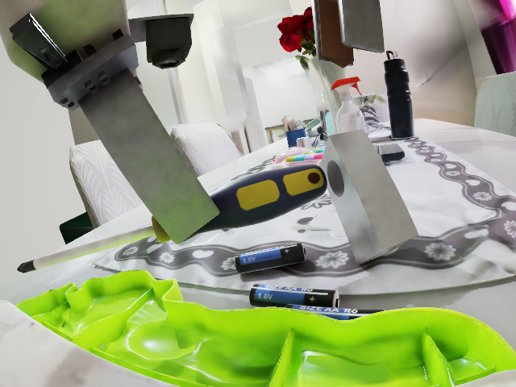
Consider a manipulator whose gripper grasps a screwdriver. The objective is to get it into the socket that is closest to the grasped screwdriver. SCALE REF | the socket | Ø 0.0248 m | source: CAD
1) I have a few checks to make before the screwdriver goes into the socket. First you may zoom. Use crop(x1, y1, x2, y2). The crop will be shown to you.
crop(170, 80, 380, 290)
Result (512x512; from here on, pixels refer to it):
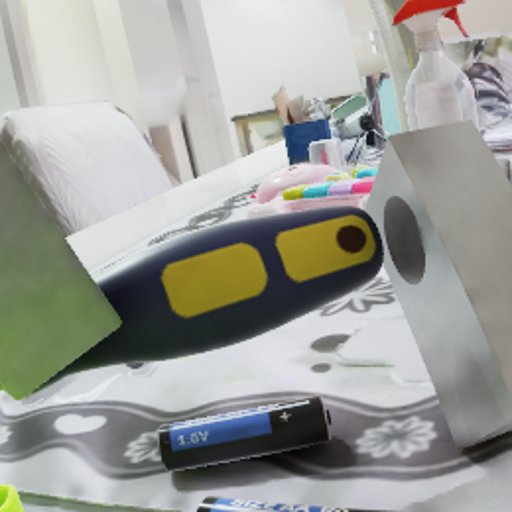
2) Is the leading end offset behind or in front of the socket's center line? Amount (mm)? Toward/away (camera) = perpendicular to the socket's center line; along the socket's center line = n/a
4.7 mm behind
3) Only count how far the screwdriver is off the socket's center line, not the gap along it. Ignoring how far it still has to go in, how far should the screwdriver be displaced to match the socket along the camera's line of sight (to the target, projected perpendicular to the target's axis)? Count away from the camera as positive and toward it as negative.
-4.7 mm
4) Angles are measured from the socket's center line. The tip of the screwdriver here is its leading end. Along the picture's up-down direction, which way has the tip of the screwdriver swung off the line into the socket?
Upward
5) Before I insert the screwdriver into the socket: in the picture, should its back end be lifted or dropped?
Lifted
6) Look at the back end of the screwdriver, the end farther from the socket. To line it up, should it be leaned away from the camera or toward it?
Away
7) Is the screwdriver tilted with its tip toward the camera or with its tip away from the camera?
It's tilted 13° with its tip away from the camera.
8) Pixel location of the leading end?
[365, 241]
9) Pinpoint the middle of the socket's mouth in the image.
[403, 240]
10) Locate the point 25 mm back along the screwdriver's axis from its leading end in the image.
[286, 265]
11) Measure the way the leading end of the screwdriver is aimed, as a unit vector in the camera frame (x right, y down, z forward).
[0.91, -0.27, 0.32]
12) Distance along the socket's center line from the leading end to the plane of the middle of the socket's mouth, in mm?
9.0 mm
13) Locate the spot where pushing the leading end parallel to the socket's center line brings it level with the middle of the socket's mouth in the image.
[394, 233]
